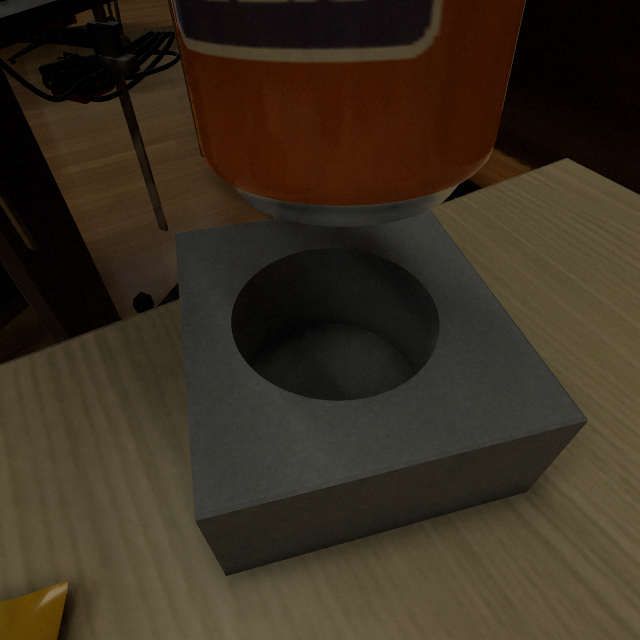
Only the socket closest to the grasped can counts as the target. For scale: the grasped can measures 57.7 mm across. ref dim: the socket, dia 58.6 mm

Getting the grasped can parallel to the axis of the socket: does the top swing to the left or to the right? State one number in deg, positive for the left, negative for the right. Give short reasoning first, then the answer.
Bottom at x=345, y=176
30 mm back along its center line: x=346, y=7
If it were straight, that would be at x=353, y=12
The difference has a component of 7.7 px to the left
At about 5.9 px/mm, that's 7.7 / 5.9 = 1.3 mm
Its top leans asin(1.3 / 30) = 2° that way, so its bottom points to the right
Final answer: -2
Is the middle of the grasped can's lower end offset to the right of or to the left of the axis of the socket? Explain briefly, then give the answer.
Bottom at x=345, y=176, socket at x=335, y=312
Gap along the axis ≈ 42.5 mm
Pushed straight in, it lands at x=338, y=312
Its miss has a component of 3.0 px to the right
Scale that way ≈ 3.51 px/mm
Offset = 3.0 / 3.51 = 0.9 mm
Final answer: Right
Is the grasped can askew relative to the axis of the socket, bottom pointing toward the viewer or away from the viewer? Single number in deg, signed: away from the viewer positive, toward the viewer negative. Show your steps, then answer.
If it were straight, the grasped can would be seen about 61° from end-on
It's seen about 68° from end-on
Its top leans 68 - 61 = 7° away from the viewer, so its bottom points toward the viewer
Final answer: -7
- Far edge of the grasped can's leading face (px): x=347, y=139
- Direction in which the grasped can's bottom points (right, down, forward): [0.03, 0.77, 0.64]
